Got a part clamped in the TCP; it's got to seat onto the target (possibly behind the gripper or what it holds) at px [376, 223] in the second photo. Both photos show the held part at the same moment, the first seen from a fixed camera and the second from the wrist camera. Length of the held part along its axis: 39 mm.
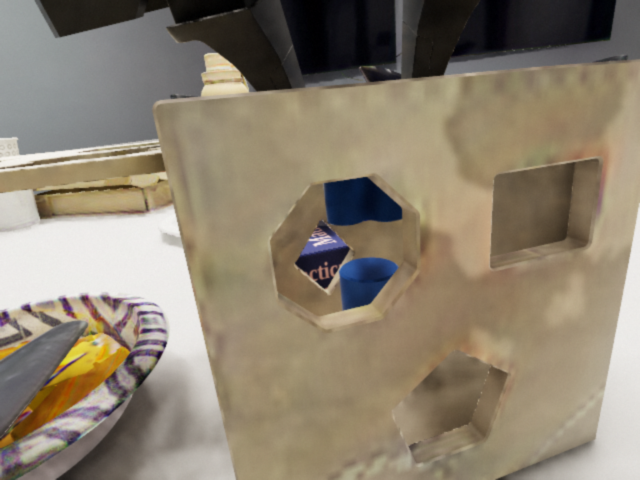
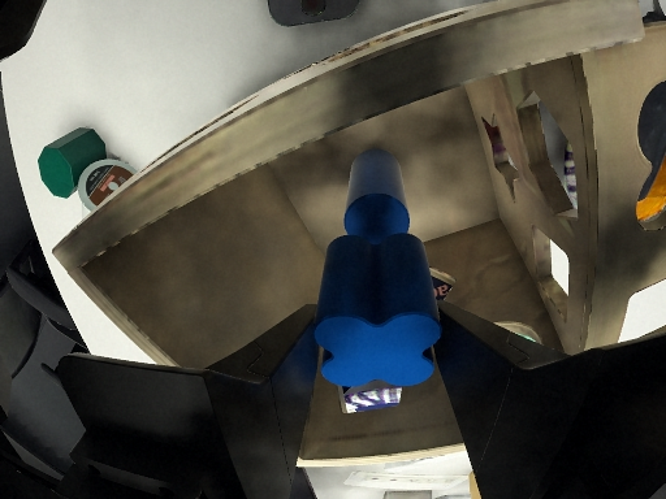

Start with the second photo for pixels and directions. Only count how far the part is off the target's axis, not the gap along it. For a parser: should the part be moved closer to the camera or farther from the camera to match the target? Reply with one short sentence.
It should be moved closer to the camera.
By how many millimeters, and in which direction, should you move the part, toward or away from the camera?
6 mm toward the camera
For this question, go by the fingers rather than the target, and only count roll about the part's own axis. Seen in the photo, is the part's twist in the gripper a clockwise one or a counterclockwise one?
It's a counterclockwise twist.
